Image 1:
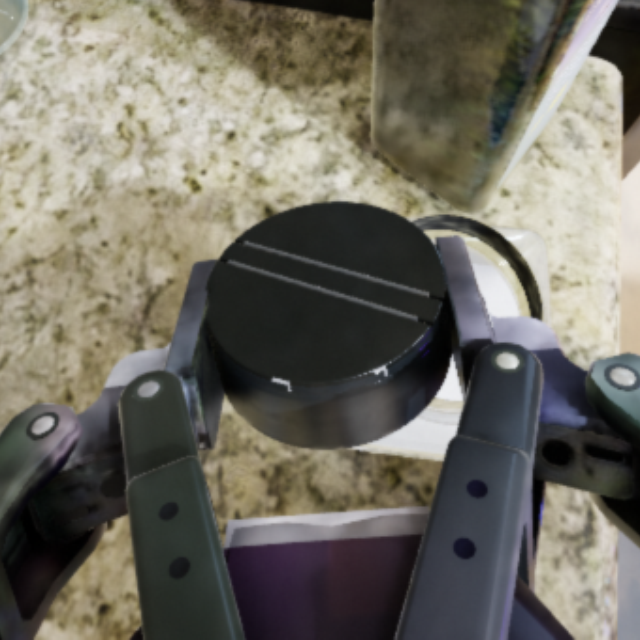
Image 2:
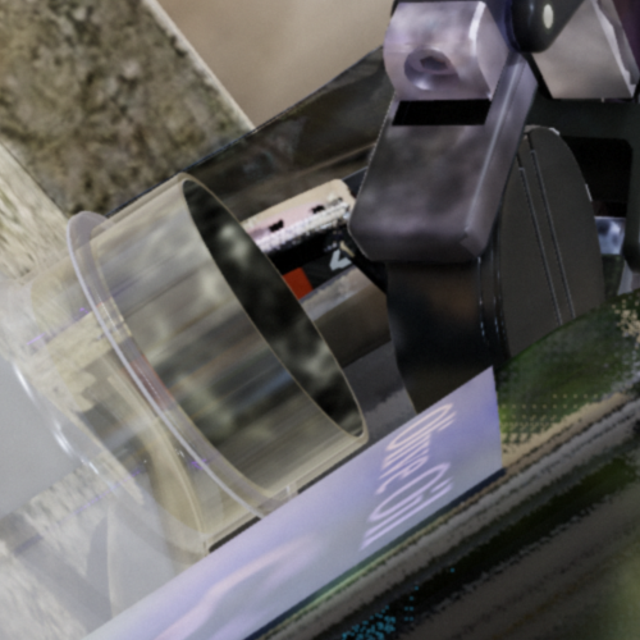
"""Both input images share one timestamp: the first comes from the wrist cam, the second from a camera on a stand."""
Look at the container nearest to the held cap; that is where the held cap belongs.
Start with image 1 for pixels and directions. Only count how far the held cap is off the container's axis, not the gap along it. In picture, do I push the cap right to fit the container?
Yes
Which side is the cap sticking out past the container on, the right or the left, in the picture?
left
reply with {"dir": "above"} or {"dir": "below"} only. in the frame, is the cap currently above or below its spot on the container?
{"dir": "below"}
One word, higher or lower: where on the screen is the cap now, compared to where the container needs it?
lower
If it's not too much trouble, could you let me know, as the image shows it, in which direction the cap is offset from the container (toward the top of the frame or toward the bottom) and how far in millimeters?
Toward the bottom of the frame, 12.4 mm
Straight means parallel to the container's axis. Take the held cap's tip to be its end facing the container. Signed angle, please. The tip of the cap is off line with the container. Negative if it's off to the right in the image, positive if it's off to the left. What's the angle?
-5°
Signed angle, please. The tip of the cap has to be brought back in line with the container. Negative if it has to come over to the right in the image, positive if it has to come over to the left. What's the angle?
5°
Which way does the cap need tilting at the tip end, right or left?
Left
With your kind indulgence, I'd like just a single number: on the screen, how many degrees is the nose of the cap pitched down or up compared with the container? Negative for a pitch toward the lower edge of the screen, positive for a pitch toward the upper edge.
-34°
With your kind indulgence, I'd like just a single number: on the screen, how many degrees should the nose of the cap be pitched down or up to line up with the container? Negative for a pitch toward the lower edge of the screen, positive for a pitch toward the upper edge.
+34°
